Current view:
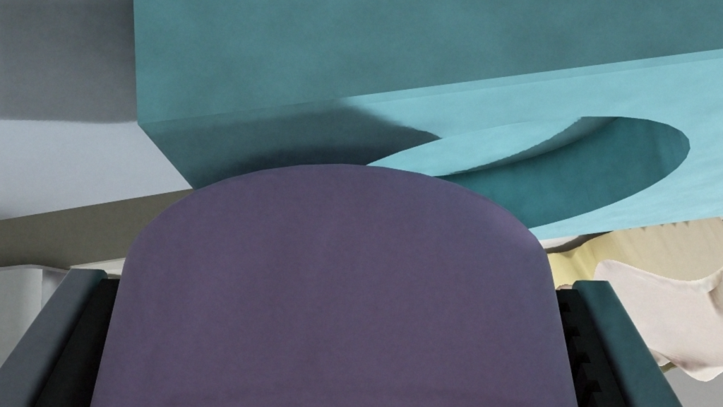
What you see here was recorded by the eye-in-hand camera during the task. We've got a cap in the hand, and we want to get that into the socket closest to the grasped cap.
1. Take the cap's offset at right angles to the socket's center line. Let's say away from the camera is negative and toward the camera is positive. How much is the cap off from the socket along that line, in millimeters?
+10.3 mm
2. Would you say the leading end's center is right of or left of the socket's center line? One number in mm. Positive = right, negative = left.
-23.6
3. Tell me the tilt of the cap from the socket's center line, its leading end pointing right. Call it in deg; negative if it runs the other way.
5
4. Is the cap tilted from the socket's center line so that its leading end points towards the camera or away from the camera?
Away
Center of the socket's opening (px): (490, 196)
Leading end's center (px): (339, 287)
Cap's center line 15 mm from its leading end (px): (337, 395)
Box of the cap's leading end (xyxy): [128, 158, 547, 363]
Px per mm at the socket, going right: 6.6
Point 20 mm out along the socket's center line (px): (516, 326)
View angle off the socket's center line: 74°
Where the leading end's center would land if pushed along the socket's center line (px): (329, 202)
